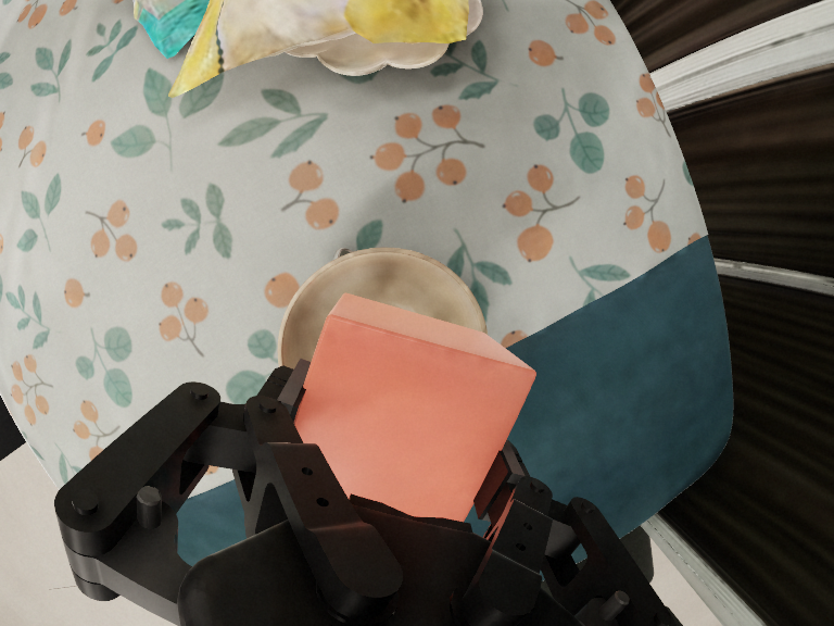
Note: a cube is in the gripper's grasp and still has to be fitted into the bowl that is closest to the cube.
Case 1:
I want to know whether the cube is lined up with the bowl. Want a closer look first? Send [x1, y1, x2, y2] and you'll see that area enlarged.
[160, 100, 570, 510]
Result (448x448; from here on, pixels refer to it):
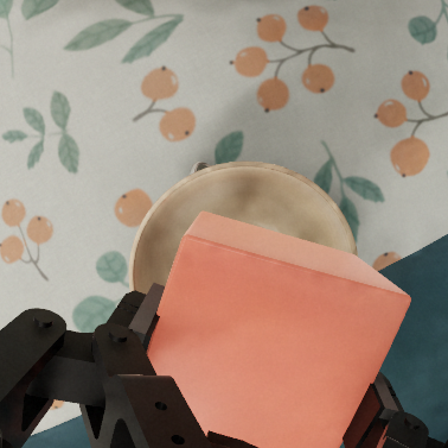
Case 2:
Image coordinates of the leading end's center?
(250, 309)
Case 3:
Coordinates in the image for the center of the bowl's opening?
(245, 281)
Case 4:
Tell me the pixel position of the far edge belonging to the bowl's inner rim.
(262, 379)
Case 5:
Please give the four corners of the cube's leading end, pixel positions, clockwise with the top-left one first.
(205, 198), (355, 255), (291, 402), (150, 357)
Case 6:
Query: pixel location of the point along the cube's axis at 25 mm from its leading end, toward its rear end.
(253, 329)
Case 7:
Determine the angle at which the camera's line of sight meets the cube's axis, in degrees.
19
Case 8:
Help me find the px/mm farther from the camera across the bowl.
1.9
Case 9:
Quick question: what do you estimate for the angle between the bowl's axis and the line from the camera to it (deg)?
17
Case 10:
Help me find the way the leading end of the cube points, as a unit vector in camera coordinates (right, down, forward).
[-0.11, -0.15, 0.98]
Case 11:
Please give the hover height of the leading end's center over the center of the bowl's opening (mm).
23.9
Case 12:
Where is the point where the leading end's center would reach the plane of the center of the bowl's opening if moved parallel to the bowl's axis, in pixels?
(247, 292)
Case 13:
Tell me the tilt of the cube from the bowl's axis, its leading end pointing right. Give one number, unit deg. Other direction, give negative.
+1
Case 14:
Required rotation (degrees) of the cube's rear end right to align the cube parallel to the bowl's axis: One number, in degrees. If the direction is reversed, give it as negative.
+1
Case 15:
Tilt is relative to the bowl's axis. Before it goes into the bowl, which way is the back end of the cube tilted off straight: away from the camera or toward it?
The back end is tilted 2° toward the camera.
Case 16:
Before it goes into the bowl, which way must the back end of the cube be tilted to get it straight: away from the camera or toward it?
The back end must be tilted 2° away from the camera.
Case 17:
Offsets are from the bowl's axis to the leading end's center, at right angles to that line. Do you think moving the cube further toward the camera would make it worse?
No
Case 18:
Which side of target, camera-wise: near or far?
Far.
